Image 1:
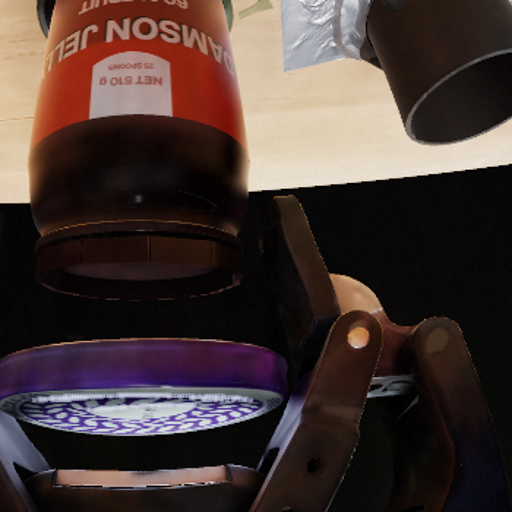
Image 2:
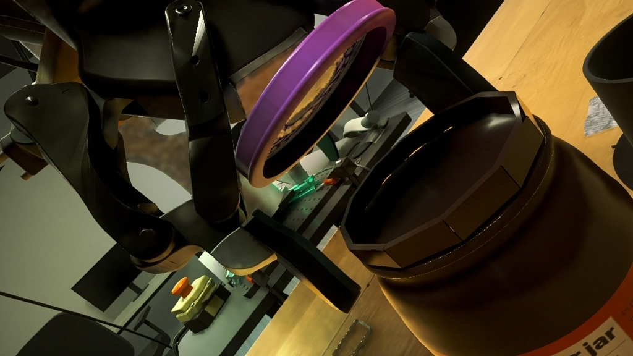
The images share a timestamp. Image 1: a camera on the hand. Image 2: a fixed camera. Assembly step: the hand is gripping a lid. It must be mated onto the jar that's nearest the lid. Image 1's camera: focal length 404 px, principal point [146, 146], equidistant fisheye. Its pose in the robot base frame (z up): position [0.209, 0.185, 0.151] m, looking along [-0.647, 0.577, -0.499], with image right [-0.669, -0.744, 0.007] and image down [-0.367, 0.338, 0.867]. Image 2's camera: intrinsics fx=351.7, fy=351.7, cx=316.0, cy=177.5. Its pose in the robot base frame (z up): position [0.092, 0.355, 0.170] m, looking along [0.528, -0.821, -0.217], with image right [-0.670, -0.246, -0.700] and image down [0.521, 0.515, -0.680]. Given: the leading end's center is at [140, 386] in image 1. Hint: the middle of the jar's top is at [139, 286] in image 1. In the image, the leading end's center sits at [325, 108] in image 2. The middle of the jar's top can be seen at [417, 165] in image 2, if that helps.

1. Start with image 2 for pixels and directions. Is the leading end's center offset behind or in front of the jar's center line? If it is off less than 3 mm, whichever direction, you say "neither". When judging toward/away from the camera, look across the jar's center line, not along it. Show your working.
Image 2: leading end at [325, 108], jar at [417, 165]
Image 1: leading end at [140, 386], jar at [139, 286]
Let g be the gap along the axis, d the offset away from image 2's camera, and s the offset to the right in image 2
s ≈ -8.1 mm
In image 2 it looks 32.3 mm out along the axis: 0.92 g + 0.38 d + 0.02 s = 32.3
In image 1 it looks 24.2 mm out along the axis: 0.98 g - 0.16 d + 0.08 s = 24.2
Solving: g = 28.2 mm, d = 17.2 mm
Answer: behind

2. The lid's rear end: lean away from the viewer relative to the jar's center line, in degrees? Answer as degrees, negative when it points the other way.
17

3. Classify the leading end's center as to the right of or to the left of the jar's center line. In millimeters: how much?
8.1 mm left

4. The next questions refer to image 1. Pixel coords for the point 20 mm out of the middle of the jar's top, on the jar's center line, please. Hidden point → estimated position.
[139, 354]

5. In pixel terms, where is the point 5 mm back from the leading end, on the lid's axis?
[141, 406]

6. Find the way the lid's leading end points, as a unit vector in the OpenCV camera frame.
[-0.03, -0.67, 0.74]

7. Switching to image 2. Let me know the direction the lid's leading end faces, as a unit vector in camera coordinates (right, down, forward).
[0.75, 0.65, -0.09]

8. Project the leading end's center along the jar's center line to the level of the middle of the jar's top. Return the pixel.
[384, 169]

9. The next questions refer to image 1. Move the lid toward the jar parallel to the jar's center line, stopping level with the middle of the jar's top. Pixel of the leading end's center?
[139, 273]

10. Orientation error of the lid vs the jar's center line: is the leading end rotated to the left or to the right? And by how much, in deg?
1° left
